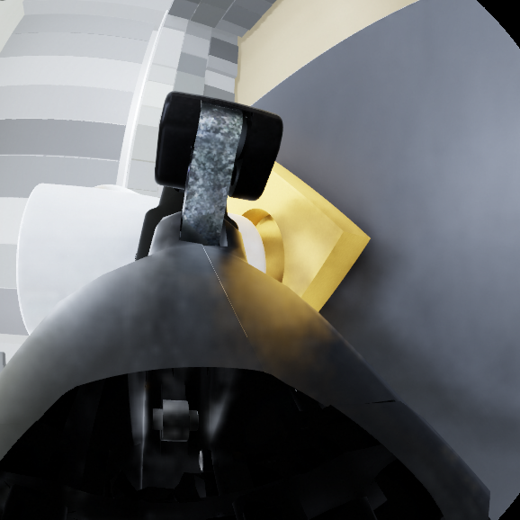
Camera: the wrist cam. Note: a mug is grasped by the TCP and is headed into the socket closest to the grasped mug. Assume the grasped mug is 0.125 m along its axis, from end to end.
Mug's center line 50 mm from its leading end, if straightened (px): (162, 263)
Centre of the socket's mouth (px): (249, 262)
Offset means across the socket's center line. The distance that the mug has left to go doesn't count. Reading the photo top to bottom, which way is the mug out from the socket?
Toward the bottom
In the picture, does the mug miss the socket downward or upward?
It misses downward in the picture.
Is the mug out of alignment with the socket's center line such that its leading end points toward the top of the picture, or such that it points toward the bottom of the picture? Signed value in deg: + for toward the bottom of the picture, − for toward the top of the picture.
-1
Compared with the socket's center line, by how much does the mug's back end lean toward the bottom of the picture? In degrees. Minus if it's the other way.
1
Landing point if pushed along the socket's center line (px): (246, 267)
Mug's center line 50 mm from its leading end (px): (163, 265)
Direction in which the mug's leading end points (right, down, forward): [0.88, 0.02, 0.47]
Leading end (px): (235, 267)
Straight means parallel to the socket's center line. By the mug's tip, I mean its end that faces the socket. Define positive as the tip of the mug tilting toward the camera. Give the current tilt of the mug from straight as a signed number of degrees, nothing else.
-3
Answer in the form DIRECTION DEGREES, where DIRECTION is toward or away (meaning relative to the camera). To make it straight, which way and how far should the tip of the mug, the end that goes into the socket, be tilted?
toward 3
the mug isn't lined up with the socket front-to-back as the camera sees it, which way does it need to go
forward, toward the camera
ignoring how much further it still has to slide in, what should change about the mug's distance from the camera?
make it closer
